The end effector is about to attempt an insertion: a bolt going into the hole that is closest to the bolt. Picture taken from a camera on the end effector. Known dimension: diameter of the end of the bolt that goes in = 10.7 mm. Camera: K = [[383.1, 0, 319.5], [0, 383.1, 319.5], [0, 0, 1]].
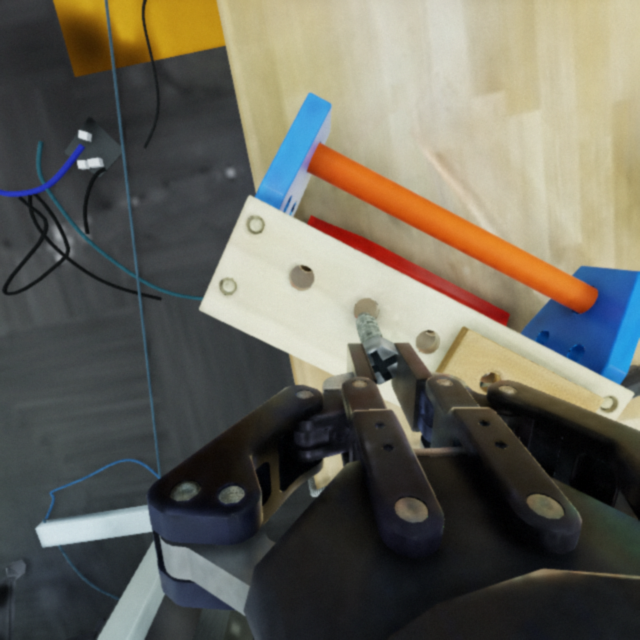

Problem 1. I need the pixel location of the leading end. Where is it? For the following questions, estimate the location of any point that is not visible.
(364, 317)
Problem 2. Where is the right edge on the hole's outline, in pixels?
(378, 310)
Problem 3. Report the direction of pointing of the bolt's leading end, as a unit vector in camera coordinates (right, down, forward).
[-0.04, -0.41, 0.91]
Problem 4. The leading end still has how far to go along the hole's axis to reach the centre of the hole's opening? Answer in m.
Unclear when looking along the axis: roughly 0.0000 to 0.0100 m. A look from the side would help.
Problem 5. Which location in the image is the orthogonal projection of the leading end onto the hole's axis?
(367, 312)
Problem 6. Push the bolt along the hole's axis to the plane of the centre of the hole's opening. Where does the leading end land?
(362, 315)
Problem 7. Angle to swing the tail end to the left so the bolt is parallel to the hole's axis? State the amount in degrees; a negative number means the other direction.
3
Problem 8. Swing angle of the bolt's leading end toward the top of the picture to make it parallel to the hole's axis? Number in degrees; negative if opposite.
-12
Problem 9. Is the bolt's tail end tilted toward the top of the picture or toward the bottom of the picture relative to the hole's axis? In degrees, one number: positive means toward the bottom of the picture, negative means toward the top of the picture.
12
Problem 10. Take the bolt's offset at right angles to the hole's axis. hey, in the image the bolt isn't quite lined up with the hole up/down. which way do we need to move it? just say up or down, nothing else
up
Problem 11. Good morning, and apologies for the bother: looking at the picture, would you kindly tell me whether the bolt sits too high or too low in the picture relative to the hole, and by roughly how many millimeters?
Too low, by 2.7 mm
